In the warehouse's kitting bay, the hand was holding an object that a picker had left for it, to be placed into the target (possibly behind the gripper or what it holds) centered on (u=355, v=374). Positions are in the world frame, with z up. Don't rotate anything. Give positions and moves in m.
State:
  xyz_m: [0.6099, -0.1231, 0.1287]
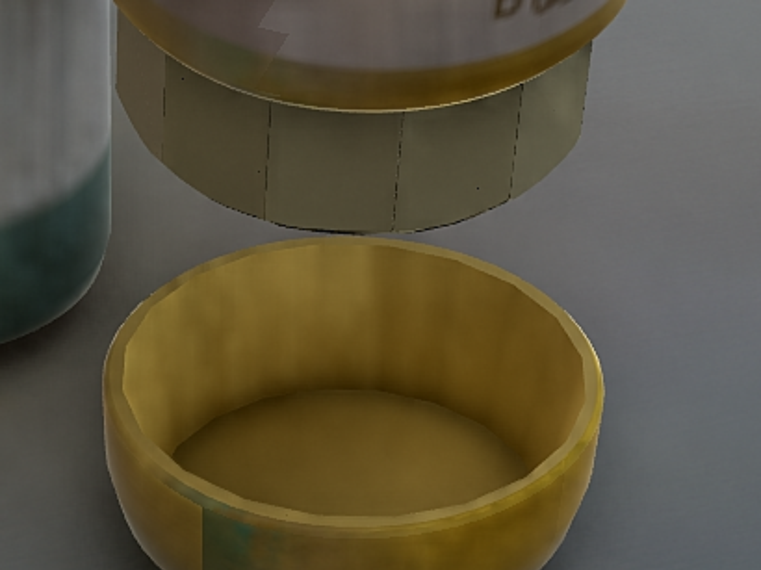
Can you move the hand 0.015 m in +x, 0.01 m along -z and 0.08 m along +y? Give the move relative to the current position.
[0.0150, 0.0800, -0.0100]

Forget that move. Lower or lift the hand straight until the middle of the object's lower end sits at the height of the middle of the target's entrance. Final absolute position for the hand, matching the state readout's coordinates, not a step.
[0.6099, -0.1231, 0.0910]
